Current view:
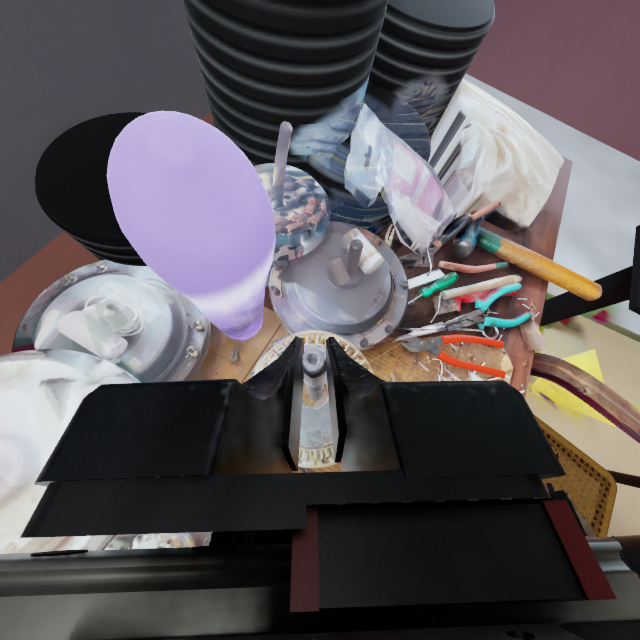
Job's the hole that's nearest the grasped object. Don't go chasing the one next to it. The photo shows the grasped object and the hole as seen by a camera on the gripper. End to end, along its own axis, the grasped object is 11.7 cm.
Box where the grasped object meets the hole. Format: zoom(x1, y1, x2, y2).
zoom(270, 350, 370, 450)
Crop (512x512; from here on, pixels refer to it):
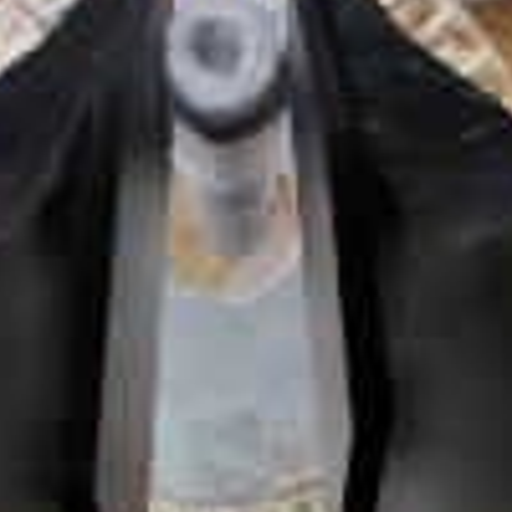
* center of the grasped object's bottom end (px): [233, 219]
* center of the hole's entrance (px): [231, 222]
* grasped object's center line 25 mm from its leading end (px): [232, 196]
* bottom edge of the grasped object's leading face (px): [233, 259]
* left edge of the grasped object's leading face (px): [196, 220]
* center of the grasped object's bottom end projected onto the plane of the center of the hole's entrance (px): [231, 220]
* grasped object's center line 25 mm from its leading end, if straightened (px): [250, 213]
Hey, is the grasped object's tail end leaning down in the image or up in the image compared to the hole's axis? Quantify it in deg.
6° up
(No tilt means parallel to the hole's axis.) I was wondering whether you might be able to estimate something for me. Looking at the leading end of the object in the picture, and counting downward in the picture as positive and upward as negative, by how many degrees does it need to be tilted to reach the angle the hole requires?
-6°
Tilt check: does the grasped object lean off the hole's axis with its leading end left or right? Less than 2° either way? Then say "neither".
right
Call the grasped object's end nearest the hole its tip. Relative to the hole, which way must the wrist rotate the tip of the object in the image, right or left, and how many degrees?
Left, 7 degrees
